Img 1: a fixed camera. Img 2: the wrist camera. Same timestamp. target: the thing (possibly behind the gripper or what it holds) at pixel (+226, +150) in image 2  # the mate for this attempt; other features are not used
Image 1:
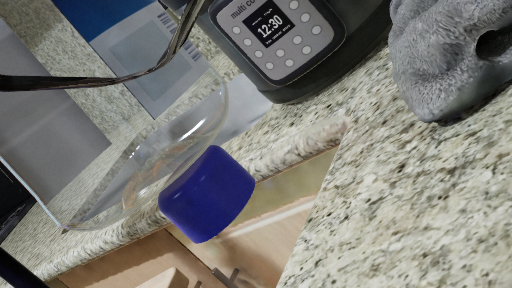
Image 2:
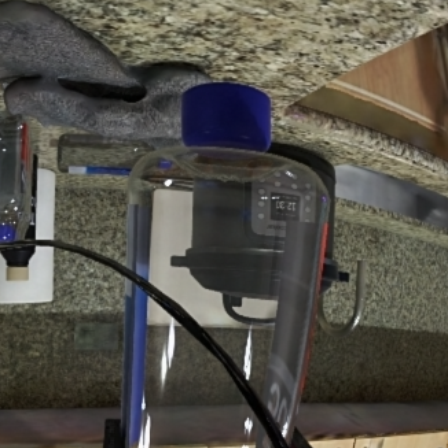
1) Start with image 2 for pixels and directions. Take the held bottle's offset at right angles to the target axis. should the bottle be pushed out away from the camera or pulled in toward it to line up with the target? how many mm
pushed out away from the camera, 8.4 mm
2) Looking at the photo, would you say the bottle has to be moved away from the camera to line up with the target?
Yes
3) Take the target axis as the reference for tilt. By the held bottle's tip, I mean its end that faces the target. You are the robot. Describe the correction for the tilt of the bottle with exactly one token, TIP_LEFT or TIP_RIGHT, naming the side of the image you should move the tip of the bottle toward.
TIP_LEFT
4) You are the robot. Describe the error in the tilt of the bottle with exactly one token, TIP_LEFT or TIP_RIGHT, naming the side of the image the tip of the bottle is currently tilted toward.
TIP_RIGHT
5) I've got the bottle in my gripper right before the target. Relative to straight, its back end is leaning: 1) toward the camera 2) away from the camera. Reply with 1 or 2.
2
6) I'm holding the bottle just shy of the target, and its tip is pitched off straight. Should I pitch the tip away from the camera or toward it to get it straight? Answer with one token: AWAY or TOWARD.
AWAY
